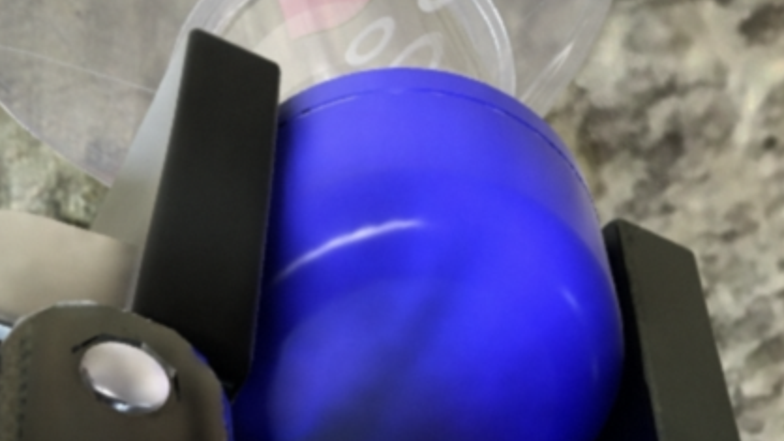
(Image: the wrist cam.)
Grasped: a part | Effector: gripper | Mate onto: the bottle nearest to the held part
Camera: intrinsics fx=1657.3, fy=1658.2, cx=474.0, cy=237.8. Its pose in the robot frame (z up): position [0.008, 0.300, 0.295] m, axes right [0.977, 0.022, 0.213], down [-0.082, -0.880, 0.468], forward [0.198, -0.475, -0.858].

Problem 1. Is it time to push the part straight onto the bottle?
Not yet. Swing the part's back end 7.2° to the right, pivoting on its leading end. Then push it straight on.

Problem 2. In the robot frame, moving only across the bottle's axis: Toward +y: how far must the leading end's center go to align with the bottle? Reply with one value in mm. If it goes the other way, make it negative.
0.4

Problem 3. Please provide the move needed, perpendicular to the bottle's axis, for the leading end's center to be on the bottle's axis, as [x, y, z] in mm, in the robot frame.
[-0.1, 0.4, 0.0]

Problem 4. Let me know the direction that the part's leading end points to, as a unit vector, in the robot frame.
[0.13, 0.01, -0.99]
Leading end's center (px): (399, 249)
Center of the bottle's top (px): (382, 202)
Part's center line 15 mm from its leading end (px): (409, 355)
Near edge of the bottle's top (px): (332, 65)
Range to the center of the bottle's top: 13.4 cm
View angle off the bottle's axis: 28.6°
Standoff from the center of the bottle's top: 7.3 mm
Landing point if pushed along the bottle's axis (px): (383, 206)
